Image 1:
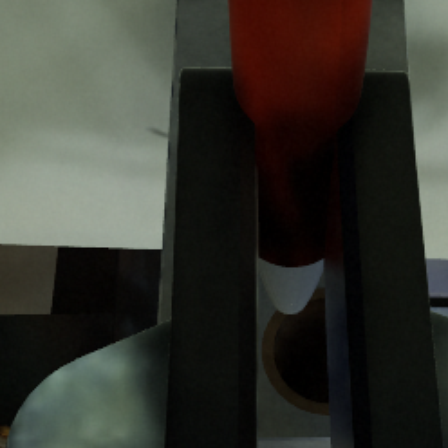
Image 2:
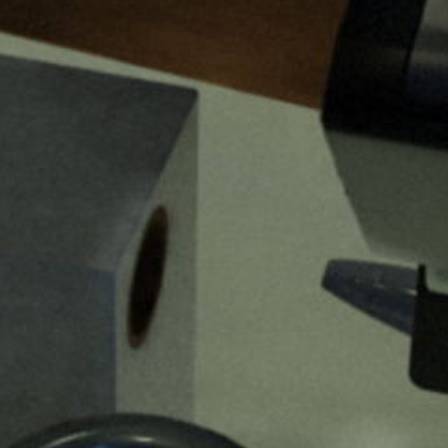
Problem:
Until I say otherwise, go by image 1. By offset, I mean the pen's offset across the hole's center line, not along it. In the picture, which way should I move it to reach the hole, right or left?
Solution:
right
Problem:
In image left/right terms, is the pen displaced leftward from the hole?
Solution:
Yes
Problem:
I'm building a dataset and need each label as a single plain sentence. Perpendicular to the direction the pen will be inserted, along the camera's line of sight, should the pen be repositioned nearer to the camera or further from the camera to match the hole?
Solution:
It should be repositioned further from the camera.
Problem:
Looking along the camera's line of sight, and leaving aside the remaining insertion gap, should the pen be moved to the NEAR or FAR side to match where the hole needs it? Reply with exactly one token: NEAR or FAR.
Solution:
FAR
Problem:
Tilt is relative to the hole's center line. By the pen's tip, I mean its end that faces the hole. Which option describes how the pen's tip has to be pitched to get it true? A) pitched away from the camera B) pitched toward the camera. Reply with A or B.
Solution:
A
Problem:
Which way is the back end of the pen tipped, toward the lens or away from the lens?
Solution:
Away from the lens
